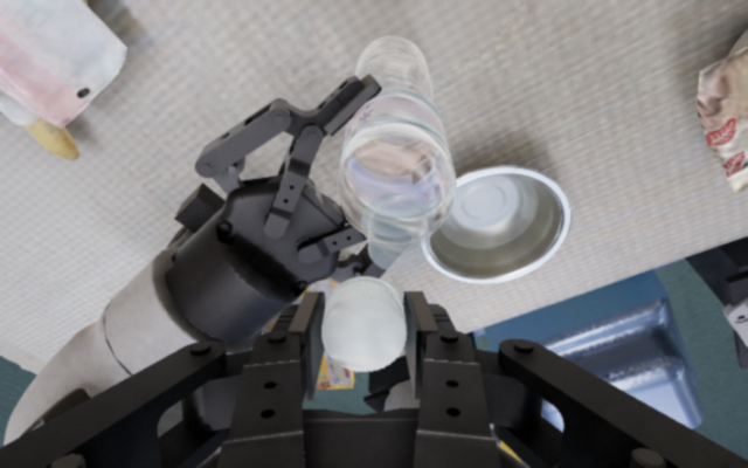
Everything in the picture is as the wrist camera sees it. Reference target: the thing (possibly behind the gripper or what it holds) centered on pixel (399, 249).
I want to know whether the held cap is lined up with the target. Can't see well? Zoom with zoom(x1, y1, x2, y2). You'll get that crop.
zoom(260, 190, 490, 420)
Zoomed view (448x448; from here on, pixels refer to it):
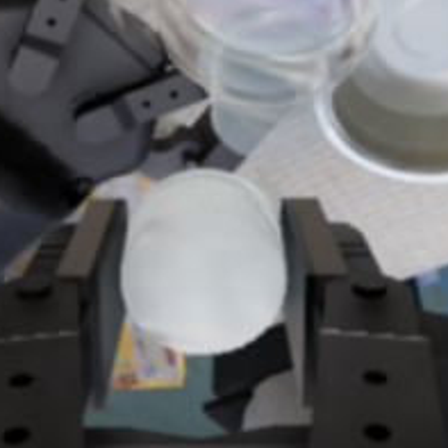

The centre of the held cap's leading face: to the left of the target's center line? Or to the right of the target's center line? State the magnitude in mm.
left, 13.6 mm

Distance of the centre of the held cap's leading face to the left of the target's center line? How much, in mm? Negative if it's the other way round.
13.6

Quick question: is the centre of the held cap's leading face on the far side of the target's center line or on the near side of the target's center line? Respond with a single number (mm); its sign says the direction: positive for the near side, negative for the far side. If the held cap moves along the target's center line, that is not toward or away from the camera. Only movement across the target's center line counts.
-13.8

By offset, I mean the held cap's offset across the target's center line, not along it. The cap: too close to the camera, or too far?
Too far
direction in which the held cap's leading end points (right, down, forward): [0.00, -0.29, 0.96]

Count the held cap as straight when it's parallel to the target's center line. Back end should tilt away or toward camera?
away
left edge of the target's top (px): (210,117)
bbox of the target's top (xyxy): [211, 69, 333, 160]
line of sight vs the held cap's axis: 28°
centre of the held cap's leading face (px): (204,241)
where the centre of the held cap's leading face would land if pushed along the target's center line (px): (207,164)
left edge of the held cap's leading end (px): (125,241)
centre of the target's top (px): (271,117)
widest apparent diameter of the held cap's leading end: 155 px
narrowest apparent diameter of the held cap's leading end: 141 px
